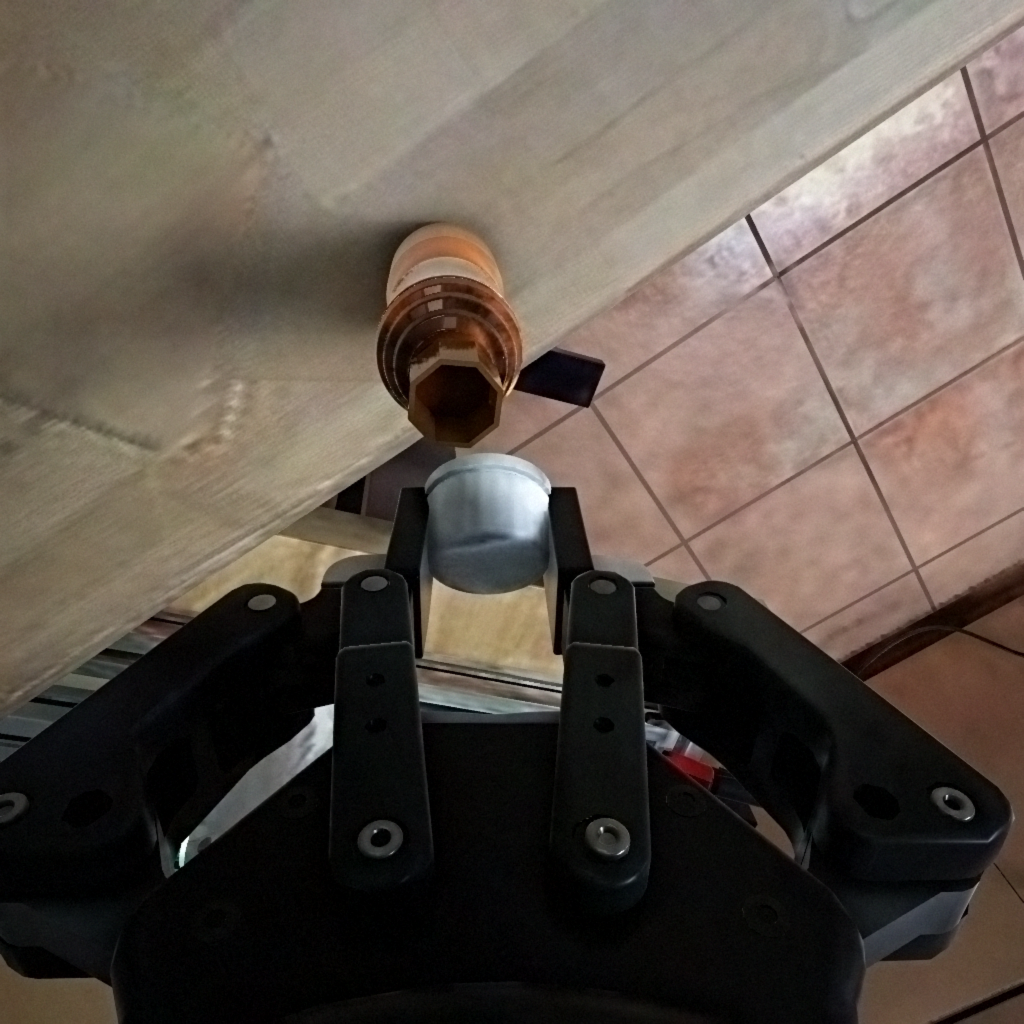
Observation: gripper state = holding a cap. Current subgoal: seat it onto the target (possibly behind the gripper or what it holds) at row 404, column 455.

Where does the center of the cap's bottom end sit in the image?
(488,492)

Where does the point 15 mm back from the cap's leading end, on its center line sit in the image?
(488,546)

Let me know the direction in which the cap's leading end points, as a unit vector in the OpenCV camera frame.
[-0.02, -0.81, 0.58]

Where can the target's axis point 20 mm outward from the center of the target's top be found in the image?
(459,437)

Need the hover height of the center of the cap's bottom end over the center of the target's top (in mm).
19

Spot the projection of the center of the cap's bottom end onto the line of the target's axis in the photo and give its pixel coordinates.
(459,435)

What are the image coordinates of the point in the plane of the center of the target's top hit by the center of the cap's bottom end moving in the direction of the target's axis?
(482,458)

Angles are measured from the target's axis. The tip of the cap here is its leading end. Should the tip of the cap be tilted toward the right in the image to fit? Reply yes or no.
no

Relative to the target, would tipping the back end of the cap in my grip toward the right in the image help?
Yes

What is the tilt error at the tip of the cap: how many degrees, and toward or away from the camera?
25° toward the camera

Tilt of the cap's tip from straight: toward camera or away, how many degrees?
Toward, 25°

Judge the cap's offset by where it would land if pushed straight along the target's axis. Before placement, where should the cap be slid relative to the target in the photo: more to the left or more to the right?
It should be slid more to the left.

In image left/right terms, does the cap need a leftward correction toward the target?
Yes

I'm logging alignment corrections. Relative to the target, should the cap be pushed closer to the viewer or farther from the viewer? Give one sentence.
It should be pushed closer to the viewer.
